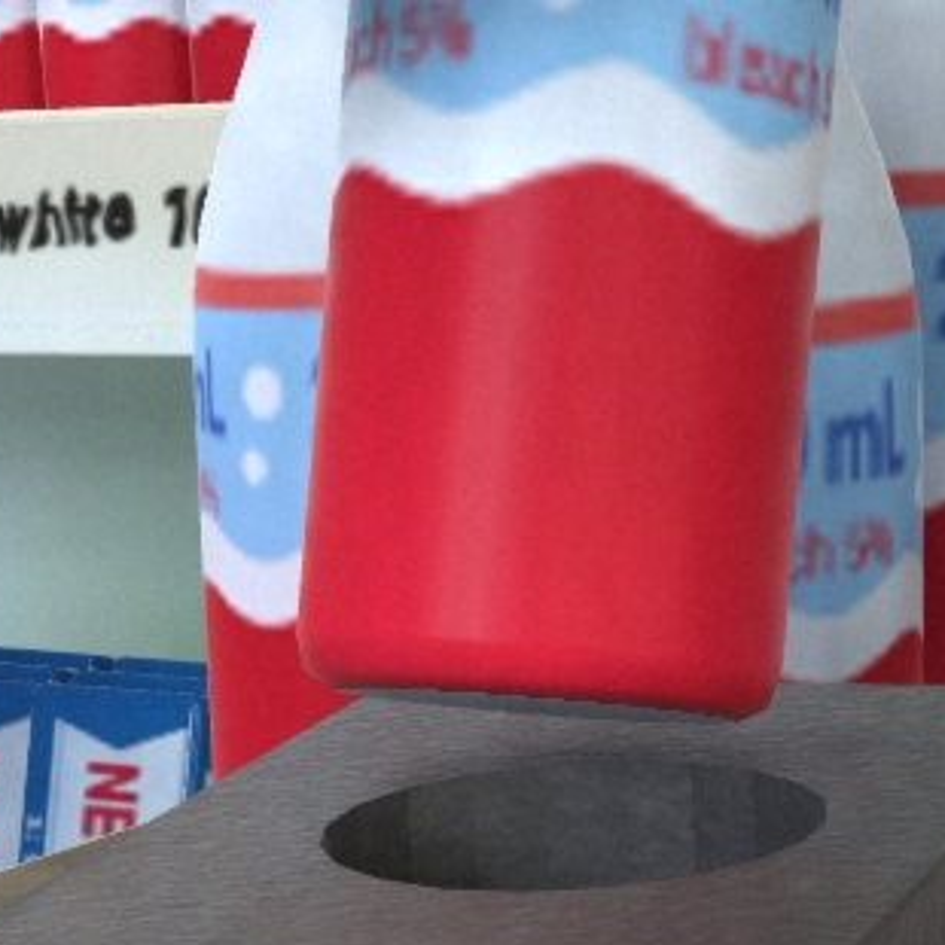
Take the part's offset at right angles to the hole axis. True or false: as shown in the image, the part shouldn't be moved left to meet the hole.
True

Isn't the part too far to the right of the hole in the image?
No

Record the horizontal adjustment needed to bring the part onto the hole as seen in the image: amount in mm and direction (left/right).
3 mm right

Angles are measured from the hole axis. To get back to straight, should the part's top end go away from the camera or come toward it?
Toward

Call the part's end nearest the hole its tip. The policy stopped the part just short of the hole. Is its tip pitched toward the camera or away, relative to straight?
Its tip is pitched toward the camera.

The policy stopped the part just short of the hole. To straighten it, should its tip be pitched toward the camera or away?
Its tip should be pitched away from the camera.

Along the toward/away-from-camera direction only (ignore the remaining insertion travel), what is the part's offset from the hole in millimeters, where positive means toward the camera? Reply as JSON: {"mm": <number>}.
{"mm": -12}

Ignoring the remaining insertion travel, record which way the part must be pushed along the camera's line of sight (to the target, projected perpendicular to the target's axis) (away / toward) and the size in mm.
Toward, 12 mm

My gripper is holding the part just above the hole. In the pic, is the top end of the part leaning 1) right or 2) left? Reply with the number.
1

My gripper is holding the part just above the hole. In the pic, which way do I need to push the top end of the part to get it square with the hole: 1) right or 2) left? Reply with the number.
2

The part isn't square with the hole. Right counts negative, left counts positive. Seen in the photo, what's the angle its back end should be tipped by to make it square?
8°
